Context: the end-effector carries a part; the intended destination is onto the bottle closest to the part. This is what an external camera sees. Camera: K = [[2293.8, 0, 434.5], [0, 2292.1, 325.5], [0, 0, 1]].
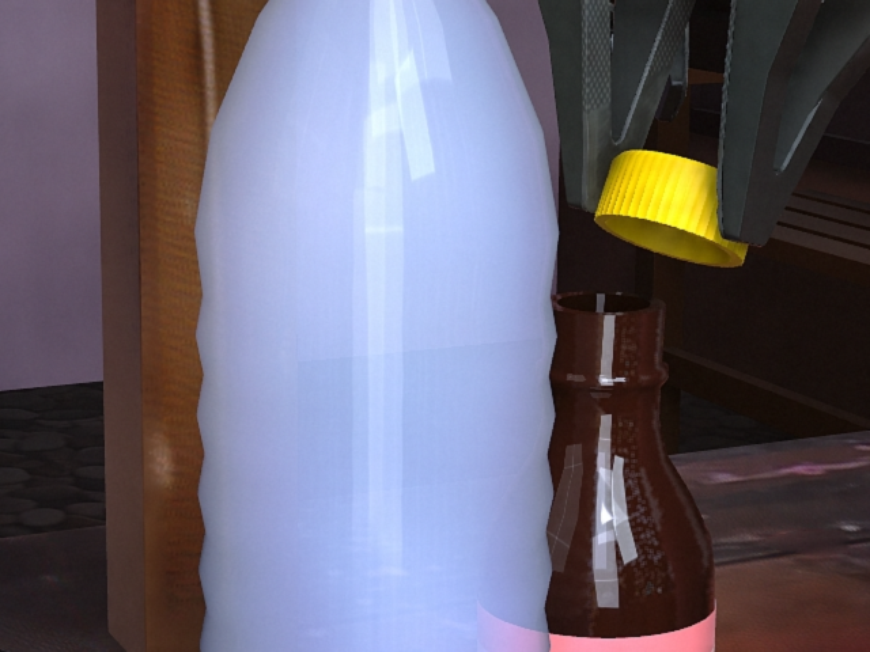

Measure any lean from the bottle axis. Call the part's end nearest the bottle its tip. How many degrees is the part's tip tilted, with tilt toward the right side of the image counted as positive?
-15°

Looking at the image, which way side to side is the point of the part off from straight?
Left

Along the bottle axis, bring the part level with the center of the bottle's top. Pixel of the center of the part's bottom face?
x=666, y=306

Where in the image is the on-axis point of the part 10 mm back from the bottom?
x=682, y=194

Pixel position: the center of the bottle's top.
x=603, y=303

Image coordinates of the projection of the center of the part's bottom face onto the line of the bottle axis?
x=605, y=237

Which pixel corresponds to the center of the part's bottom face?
x=668, y=241

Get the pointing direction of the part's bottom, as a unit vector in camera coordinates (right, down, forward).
[-0.30, 0.94, -0.13]

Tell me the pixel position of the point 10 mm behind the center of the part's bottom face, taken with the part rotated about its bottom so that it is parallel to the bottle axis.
x=669, y=192

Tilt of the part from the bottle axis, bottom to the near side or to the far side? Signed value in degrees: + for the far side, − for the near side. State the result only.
-21

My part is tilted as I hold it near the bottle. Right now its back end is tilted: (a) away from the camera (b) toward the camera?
a

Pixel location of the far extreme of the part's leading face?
x=659, y=253

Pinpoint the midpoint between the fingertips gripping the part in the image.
x=665, y=226

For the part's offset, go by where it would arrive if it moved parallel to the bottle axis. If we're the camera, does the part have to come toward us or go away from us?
away from us
